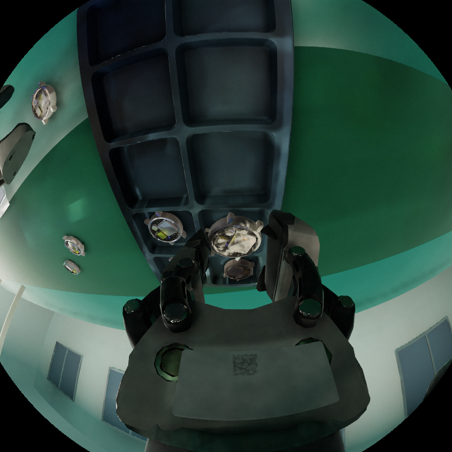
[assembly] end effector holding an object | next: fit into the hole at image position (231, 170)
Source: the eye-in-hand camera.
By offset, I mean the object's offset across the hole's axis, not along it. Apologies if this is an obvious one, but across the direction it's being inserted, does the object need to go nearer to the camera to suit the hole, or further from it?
nearer

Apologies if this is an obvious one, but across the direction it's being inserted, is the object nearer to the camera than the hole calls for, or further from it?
further

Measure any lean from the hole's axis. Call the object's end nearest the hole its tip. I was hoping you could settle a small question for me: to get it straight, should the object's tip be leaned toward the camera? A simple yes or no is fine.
No

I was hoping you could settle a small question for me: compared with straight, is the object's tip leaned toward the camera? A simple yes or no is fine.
Yes

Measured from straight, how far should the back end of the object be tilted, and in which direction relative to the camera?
5°, toward the camera
